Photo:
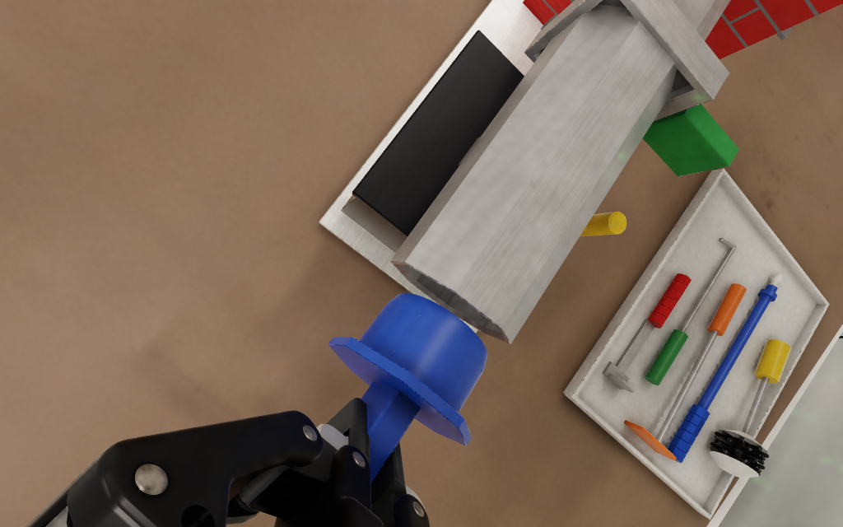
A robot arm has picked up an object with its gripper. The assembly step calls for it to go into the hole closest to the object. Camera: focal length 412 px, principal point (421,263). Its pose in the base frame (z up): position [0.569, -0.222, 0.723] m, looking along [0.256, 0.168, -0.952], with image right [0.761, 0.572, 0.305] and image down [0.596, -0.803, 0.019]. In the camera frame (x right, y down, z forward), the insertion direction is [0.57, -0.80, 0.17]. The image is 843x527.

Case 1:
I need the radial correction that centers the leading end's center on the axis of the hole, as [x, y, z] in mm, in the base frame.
[-2.9, 0.0, -1.5]
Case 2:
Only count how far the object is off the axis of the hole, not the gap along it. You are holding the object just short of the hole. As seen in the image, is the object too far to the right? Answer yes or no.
Yes
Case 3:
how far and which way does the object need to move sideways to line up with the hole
3.2 mm left
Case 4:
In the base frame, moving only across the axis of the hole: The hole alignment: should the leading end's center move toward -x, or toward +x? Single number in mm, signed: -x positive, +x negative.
2.9
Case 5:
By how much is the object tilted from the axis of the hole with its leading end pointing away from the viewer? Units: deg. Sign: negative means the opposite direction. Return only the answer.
14
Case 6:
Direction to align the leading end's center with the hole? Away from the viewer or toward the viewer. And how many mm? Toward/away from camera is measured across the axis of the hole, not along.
Can't tell exactly from this view: probably between 6.0 mm toward and 8.0 mm away. I'd look again from closer, or from another side.
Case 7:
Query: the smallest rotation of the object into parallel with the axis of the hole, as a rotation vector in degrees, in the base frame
[13, 0, 5]
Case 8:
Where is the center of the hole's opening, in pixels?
(448,301)
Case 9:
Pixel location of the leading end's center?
(440,327)
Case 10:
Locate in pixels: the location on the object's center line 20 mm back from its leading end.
(414,366)
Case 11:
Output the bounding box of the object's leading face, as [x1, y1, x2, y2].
[396, 291, 488, 361]
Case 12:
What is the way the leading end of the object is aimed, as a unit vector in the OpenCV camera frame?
[0.56, -0.73, 0.40]
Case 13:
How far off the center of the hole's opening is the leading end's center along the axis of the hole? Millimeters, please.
11.1 mm
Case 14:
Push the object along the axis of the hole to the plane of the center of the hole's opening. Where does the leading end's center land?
(455,306)
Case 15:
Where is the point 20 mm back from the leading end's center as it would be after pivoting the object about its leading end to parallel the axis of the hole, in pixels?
(413,367)
